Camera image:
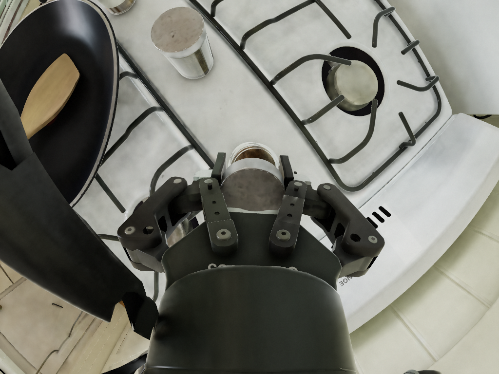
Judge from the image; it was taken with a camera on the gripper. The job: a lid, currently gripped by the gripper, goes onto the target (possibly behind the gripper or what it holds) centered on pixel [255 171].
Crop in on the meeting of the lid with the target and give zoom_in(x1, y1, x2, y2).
zoom_in(170, 110, 310, 250)
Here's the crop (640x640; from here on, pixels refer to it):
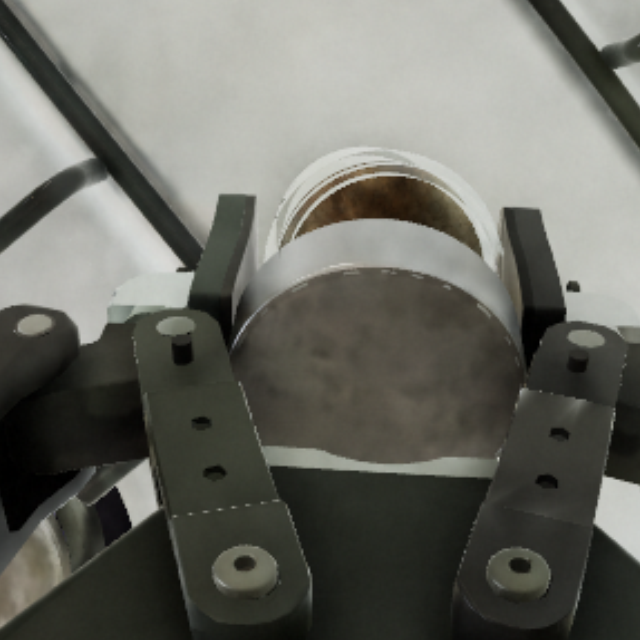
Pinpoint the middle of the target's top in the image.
(391, 282)
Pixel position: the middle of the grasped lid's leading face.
(375, 344)
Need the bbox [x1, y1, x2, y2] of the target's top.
[273, 164, 507, 396]
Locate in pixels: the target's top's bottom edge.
(390, 397)
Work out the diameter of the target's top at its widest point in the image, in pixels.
236 px
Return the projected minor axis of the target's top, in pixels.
228 px
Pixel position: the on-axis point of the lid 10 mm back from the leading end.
(375, 382)
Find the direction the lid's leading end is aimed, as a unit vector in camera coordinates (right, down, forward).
[0.02, -0.57, 0.82]
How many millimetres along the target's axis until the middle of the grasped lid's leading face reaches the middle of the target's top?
Unclear when looking along the axis: probably 7 to 26 mm. A side view would settle it.
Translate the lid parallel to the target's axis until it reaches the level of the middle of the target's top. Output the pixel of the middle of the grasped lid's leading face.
(371, 331)
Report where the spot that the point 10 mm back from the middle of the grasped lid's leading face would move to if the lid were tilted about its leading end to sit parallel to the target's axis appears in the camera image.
(380, 357)
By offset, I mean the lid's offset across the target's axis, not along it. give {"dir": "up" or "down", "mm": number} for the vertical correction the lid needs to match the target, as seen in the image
{"dir": "up", "mm": 8.2}
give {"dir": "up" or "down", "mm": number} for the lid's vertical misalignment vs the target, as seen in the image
{"dir": "down", "mm": 8.2}
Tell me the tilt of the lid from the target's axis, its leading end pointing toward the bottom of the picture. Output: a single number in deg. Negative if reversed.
-23
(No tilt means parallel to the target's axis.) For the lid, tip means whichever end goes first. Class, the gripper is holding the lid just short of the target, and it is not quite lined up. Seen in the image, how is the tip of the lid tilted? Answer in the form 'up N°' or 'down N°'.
up 23°
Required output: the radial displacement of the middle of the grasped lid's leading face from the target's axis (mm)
8.8 mm
